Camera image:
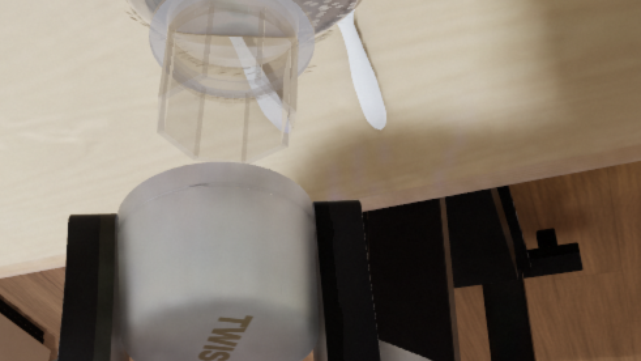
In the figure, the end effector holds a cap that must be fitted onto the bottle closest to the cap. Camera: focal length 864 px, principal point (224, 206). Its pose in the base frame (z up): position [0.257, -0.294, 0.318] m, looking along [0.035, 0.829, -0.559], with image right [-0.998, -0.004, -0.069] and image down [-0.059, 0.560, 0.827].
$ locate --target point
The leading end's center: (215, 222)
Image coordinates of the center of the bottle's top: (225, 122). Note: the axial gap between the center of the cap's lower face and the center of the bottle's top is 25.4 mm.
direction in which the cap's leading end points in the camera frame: [-0.03, -0.82, 0.58]
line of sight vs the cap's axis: 55.9°
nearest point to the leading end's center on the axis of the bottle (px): (215, 239)
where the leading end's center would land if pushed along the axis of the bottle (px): (226, 103)
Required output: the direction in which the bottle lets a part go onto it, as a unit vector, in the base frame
[0.00, 0.00, -1.00]
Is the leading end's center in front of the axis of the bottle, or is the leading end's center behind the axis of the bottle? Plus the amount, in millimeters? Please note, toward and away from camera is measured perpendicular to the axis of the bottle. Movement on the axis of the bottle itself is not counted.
in front, 5.3 mm
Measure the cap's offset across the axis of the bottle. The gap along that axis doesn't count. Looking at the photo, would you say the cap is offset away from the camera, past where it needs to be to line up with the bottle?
No
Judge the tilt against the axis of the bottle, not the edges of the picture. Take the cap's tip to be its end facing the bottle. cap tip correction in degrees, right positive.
5.5
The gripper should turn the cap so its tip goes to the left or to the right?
So the tip goes to the right.
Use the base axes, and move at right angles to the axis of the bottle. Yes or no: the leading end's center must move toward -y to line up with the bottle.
no
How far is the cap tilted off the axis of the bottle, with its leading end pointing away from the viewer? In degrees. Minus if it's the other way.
1.5
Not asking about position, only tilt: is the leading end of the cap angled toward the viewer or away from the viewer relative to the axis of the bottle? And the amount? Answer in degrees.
away, 1.5°
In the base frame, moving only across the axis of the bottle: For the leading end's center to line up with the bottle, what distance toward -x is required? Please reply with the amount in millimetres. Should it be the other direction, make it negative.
-0.1
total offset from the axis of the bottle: 5.3 mm
